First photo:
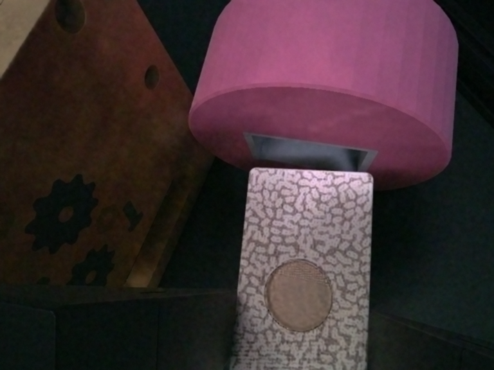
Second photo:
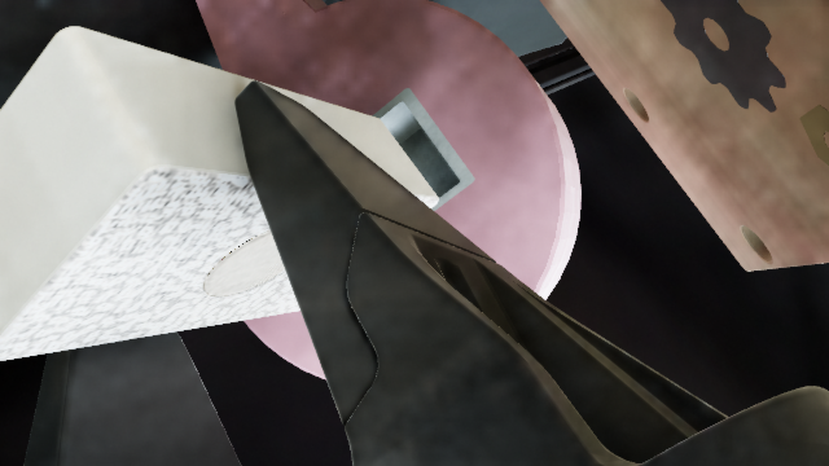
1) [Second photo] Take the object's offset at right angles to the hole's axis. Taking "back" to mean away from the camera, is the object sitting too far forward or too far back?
too far forward

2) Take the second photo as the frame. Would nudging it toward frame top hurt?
No

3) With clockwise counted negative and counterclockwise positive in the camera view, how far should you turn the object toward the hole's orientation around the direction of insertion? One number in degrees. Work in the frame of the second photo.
-3°

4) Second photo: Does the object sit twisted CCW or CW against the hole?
It sits twisted 3° CCW.

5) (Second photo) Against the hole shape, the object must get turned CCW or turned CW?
CW

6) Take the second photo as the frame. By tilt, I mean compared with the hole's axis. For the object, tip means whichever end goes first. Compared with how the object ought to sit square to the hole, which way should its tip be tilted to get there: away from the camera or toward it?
Away from the camera

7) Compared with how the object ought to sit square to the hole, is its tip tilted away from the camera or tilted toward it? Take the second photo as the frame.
Toward it

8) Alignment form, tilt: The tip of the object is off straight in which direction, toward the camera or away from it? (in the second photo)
The tip is off straight by 7° toward the camera.
